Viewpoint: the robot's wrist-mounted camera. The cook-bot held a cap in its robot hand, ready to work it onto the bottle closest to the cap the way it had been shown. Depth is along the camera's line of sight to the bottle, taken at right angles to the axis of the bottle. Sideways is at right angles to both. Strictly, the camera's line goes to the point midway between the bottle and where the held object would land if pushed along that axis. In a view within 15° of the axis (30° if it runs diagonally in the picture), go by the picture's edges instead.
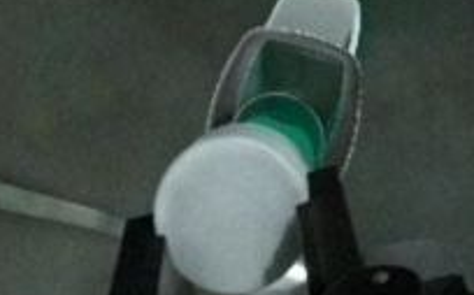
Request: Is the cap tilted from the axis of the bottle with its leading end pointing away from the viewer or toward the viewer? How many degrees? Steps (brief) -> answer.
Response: If it were straight, the cap would be seen about 19° from end-on
It's seen about 11° from end-on
Its rear end leans 19 - 11 = 8° toward the viewer, so its leading end points away from the viewer
Answer: away, 8°
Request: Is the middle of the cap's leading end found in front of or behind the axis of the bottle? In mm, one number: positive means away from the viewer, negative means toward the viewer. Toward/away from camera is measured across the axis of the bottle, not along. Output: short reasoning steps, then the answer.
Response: Leading end at [244, 194], bottle at [269, 158]
Gap along the axis ≈ 48.3 mm
Pushed straight on, it lands at [273, 124]
Its miss has a component of 33.3 px toward the viewer
Scale that way ≈ 4.73 px/mm
Offset = 33.3 / 4.73 = 7.0 mm
Answer: -7.0
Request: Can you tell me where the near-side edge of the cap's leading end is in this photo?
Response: [270, 127]
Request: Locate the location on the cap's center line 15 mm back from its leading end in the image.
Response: [233, 212]
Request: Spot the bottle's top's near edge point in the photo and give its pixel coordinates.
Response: [287, 113]
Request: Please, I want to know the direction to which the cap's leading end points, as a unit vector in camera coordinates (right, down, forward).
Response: [0.08, 0.04, 1.00]
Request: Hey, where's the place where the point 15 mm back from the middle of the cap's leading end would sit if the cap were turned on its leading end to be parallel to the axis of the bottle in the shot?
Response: [231, 225]
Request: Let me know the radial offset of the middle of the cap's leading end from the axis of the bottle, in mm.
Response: 7.3 mm
